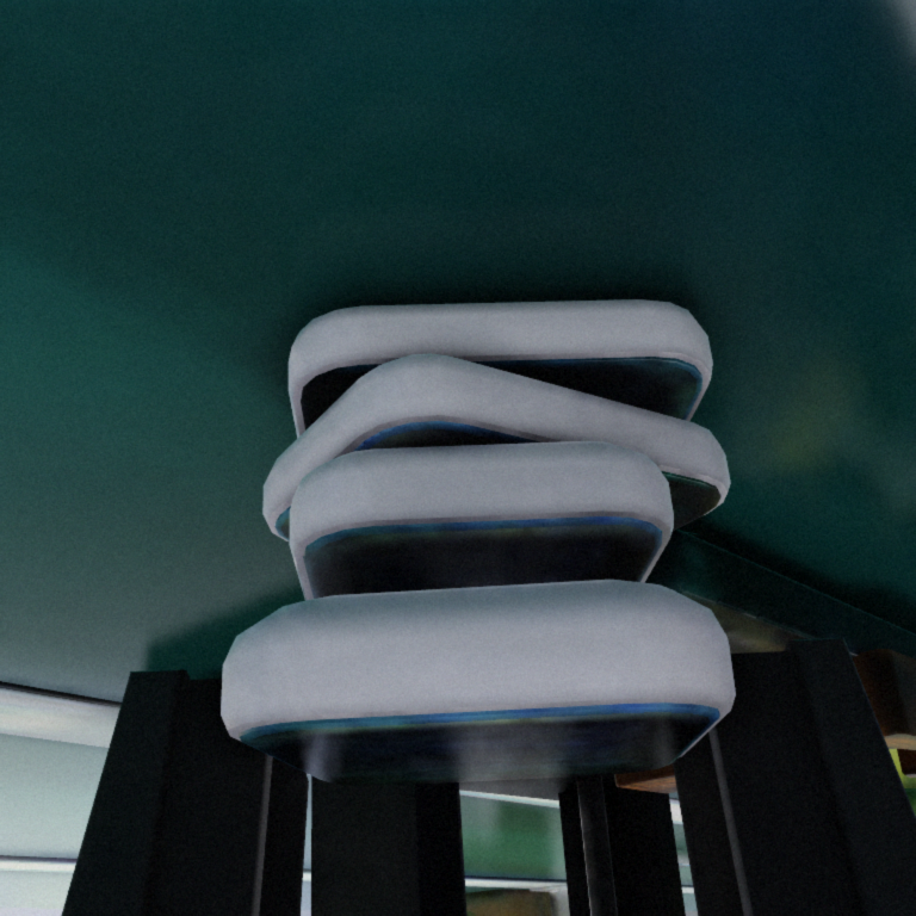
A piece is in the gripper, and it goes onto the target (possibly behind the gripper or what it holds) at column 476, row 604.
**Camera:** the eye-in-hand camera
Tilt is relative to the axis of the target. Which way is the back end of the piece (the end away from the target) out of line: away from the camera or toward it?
Away from the camera
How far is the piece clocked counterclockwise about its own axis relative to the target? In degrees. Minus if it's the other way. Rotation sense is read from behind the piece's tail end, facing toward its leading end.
6
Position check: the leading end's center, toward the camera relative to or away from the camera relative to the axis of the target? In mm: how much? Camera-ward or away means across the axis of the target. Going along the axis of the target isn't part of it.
Toward, 20 mm
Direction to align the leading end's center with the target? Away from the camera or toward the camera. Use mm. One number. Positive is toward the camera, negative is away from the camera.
-20
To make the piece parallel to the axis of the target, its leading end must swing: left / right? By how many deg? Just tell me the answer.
Left, 1°
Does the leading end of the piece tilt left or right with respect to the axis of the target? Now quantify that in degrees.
Right, 1°
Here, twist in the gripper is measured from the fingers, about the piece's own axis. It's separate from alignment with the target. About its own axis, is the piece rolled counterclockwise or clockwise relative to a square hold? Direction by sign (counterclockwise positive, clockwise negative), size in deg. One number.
3
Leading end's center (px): (482, 633)
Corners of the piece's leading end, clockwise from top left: (256, 584), (682, 558), (636, 667), (350, 682)
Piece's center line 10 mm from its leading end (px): (487, 748)
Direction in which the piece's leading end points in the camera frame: [-0.04, -0.93, 0.37]
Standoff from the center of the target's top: 9 mm
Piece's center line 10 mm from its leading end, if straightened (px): (490, 747)
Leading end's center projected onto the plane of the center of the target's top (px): (475, 539)
